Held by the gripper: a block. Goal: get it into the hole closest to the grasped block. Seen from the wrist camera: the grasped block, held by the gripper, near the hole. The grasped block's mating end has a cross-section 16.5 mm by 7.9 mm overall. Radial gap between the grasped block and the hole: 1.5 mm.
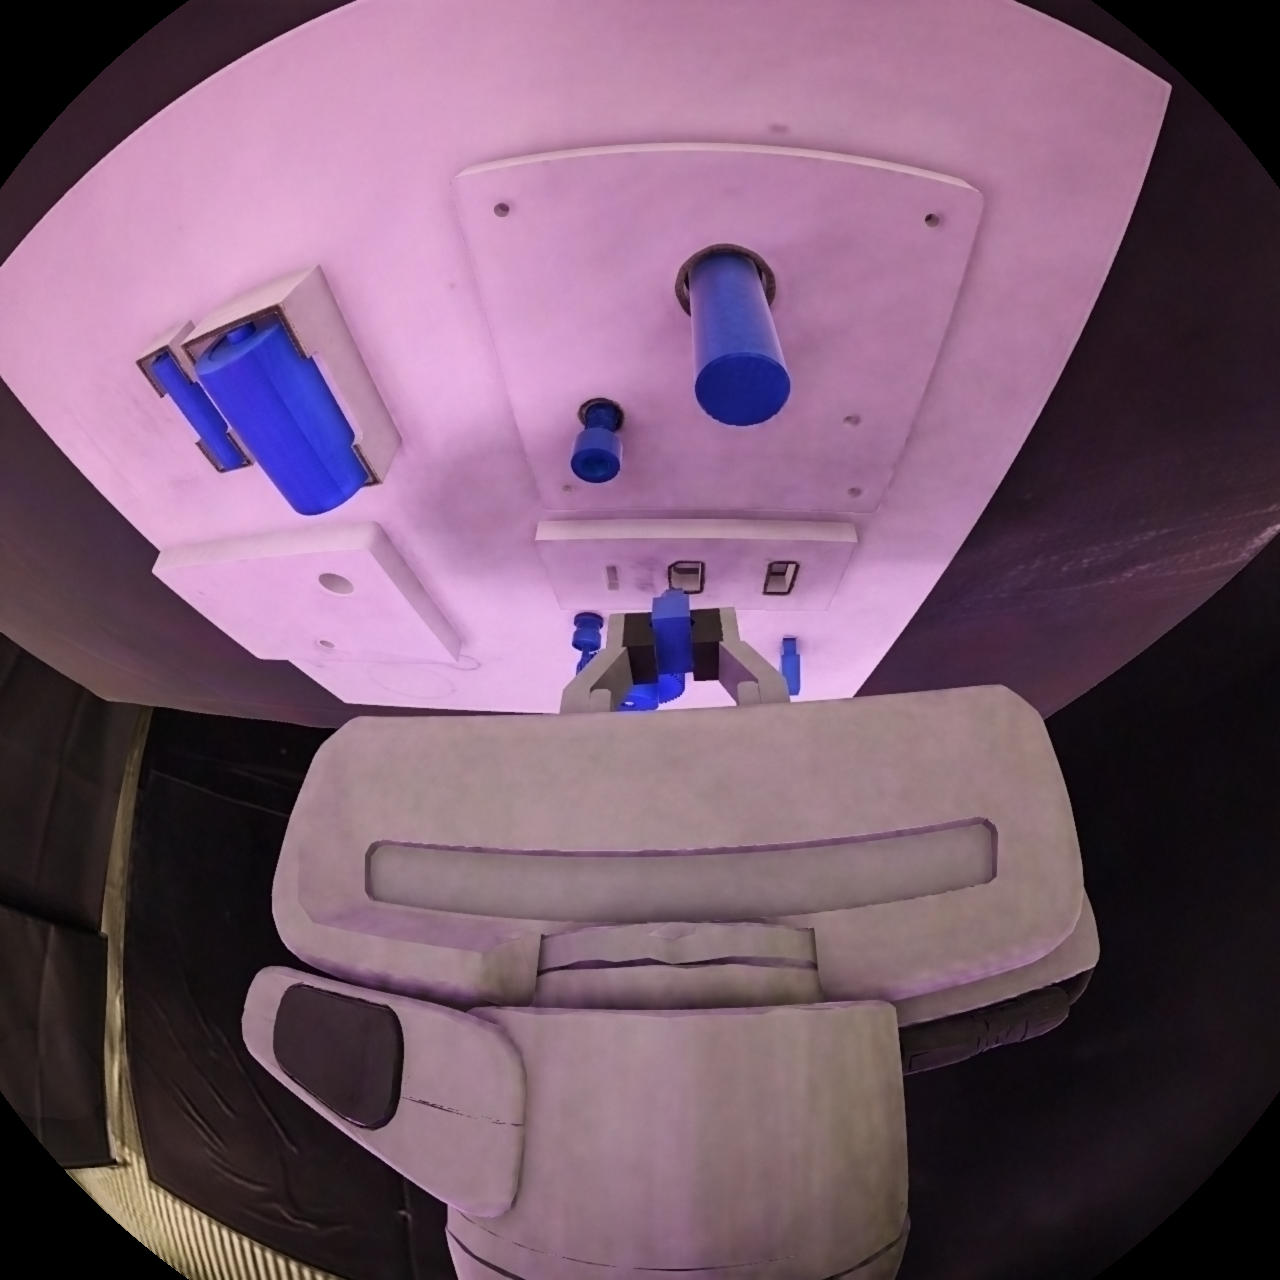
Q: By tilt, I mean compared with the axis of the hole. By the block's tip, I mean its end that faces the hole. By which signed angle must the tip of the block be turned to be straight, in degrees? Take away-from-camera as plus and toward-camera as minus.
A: -32°

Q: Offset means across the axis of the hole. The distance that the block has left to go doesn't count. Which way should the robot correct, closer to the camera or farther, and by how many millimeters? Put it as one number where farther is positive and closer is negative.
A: +7 mm

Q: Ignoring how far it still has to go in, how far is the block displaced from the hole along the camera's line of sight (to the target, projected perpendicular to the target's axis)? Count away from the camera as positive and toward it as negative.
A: -7 mm

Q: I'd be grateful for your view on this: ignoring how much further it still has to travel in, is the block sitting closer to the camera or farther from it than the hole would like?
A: closer

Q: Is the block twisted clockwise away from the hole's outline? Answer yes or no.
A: No

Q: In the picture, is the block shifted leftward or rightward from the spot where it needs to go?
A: It's shifted leftward.

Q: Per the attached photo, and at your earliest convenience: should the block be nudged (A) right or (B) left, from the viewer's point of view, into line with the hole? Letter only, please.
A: A

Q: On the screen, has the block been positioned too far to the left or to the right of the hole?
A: It has been positioned too far to the left.
